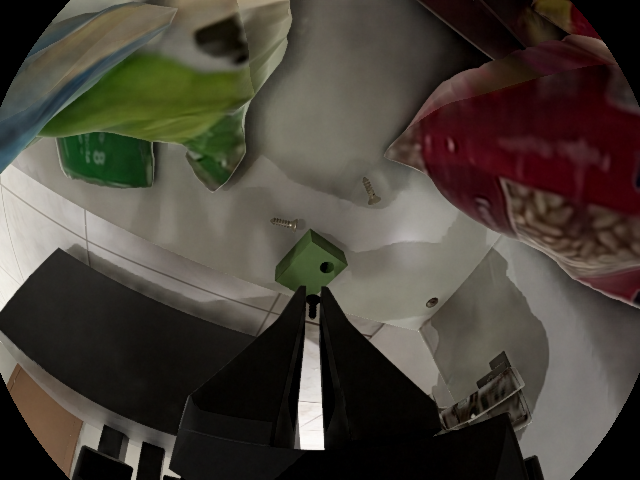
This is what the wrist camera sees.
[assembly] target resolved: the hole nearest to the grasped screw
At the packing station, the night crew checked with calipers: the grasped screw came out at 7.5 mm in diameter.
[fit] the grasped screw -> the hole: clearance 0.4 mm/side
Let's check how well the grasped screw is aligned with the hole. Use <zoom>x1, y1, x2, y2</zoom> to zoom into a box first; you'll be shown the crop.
<zoom>250, 260, 350, 360</zoom>
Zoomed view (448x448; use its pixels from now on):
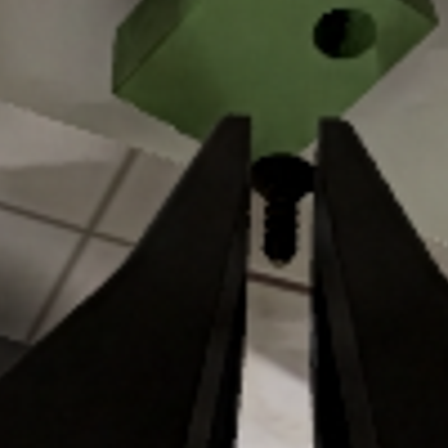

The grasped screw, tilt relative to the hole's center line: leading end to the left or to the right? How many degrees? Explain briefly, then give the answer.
Leading end at (282, 173)
10 mm back along its center line: (280, 249)
If it were straight, that would be at (291, 242)
The difference has a component of 12.1 px to the left
At about 9.86 px/mm, that's 12.1 / 9.86 = 1.2 mm
Its tail end leans asin(1.2 / 10) = 7° that way, so its leading end points to the right
Answer: 7 degrees right

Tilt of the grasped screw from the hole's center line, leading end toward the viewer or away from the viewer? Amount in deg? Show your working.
If it were straight, the grasped screw would be seen about 45° from end-on
It's seen about 51° from end-on
Its tail end leans 51 - 45 = 6° away from the viewer, so its leading end points toward the viewer
Answer: 6 degrees toward
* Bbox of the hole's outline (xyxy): [312, 6, 378, 59]
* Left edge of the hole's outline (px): (312, 39)
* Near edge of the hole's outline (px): (341, 7)
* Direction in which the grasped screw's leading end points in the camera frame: [0.01, -0.60, 0.80]
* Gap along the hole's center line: 24.9 mm
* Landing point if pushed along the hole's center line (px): (266, 34)
